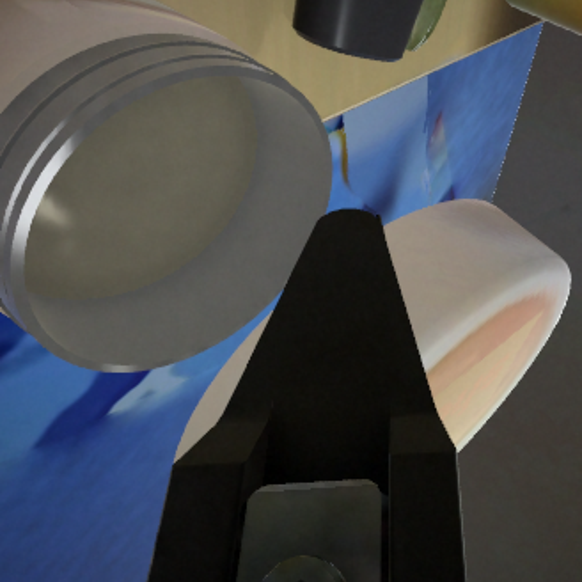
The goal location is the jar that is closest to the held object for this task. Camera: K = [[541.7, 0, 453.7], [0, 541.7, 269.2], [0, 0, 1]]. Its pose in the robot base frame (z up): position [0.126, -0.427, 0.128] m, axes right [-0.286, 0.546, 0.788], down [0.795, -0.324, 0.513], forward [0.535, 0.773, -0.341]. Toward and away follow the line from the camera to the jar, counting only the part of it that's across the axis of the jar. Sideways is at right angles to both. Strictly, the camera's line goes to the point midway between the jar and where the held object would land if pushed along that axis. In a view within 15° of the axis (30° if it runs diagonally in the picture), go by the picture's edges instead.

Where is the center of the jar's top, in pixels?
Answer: [209, 232]
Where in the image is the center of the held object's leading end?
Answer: [371, 364]
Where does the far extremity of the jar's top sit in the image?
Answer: [283, 290]
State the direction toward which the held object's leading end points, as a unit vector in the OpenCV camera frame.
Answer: [-0.70, -0.61, 0.37]
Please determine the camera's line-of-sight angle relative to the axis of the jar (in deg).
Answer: 48
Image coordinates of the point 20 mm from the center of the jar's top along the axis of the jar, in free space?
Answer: [283, 289]
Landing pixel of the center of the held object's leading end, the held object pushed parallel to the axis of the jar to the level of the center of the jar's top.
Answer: [229, 253]
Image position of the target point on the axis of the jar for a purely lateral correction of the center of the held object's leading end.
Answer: [360, 349]
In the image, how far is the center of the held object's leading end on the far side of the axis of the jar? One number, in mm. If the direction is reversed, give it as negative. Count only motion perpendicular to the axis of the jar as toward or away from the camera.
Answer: 8.0
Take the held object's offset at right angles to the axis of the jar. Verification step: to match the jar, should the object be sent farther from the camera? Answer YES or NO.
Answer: NO
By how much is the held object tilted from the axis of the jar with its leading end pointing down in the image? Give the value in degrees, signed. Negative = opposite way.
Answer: -8
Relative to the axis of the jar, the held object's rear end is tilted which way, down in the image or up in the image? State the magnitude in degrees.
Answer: 8° down
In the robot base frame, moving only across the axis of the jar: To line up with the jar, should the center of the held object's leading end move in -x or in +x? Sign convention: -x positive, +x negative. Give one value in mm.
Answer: 6.5
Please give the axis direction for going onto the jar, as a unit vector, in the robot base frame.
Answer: [0.00, 0.00, -1.00]
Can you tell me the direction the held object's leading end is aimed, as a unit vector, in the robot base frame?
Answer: [-0.09, 0.11, -0.99]
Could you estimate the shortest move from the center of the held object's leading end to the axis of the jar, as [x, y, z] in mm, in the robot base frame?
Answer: [-6.5, -4.7, 0.0]
